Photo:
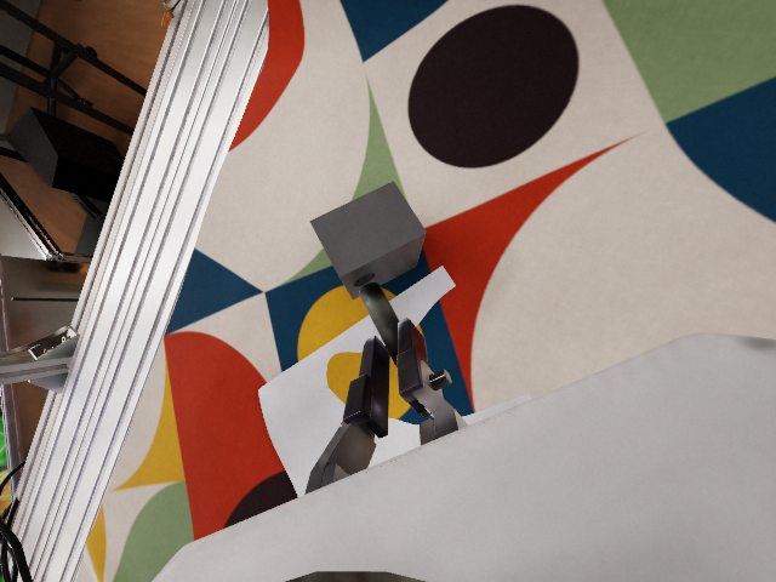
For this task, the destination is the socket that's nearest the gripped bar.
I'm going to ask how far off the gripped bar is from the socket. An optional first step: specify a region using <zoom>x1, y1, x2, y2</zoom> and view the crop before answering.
<zoom>300, 260, 430, 390</zoom>
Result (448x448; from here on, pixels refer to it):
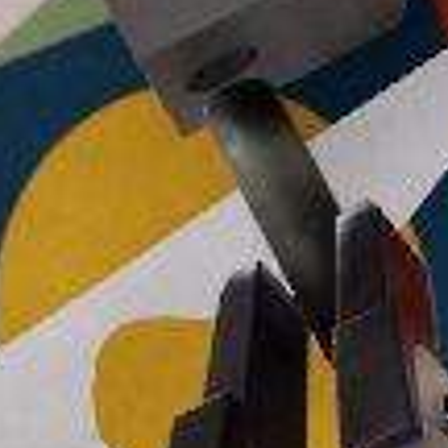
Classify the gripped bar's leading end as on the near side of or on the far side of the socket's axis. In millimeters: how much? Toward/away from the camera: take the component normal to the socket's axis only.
Can't tell exactly from this view: somewhere between 8.0 mm to the near side and 4.0 mm to the far side. I'd look again from closer, or from another side.
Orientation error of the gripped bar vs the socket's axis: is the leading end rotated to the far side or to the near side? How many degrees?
2° to the near side
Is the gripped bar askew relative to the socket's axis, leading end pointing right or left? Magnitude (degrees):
1° right
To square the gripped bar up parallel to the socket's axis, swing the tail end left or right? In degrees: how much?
1° right
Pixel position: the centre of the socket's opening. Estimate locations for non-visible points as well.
[222, 70]
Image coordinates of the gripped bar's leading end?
[229, 85]
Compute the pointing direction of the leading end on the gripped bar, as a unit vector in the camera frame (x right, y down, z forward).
[-0.47, -0.86, 0.20]
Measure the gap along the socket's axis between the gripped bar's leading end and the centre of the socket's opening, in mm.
3.0
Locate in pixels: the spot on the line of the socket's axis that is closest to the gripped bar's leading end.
[229, 83]
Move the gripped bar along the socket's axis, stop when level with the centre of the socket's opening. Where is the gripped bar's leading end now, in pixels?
[222, 72]
